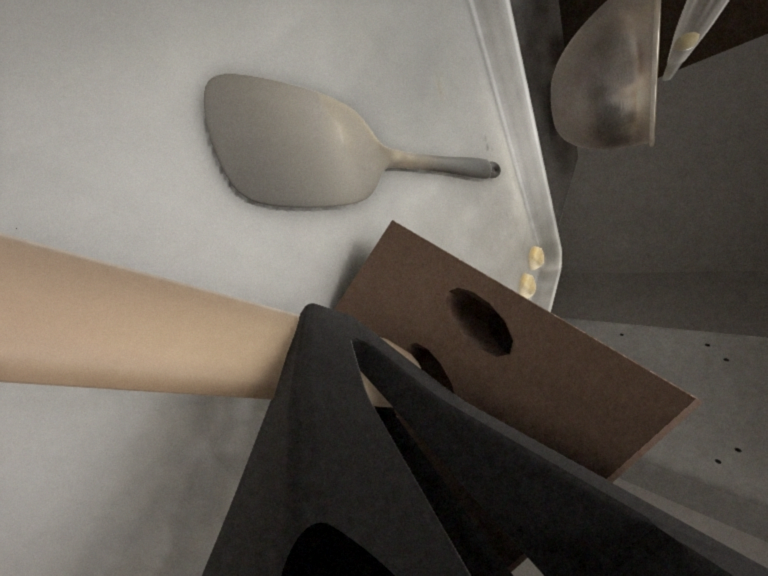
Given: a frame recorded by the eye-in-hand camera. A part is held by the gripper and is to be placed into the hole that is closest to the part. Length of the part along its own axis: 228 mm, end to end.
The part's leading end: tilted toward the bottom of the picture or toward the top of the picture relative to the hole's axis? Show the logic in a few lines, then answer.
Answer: Leading end at (411, 373)
50 mm back along its center line: (234, 340)
If it were straight, that would be at (232, 348)
The difference has a component of 8.2 px toward the top of the picture
At about 6.12 px/mm, that's 8.2 / 6.12 = 1.3 mm
Its back end leans asin(1.3 / 50) = 1° that way, so its leading end points toward the bottom of the picture
Answer: down
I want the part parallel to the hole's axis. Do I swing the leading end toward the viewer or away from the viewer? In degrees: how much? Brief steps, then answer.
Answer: Leading end at (411, 373)
50 mm back along its center line: (234, 340)
If it were straight, that would be at (232, 348)
The difference has a component of 0.2 px away from the viewer
At about 1.64 px/mm, that's 0.2 / 1.64 = 0.1 mm
Its back end leans asin(0.1 / 50) = 0° that way
Answer: 0°
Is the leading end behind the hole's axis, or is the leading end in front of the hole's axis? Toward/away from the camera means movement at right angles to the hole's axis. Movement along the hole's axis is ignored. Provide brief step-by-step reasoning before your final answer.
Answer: Leading end at (411, 373), hole at (428, 377)
Gap along the axis ≈ 6.6 mm
Pushed straight in, it lands at (423, 374)
Its miss has a component of 5.0 px away from the viewer
Scale that way ≈ 2.6 px/mm
Offset = 5.0 / 2.6 = 1.9 mm
Answer: behind
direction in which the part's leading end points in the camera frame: [0.69, 0.34, 0.64]
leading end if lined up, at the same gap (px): (415, 375)
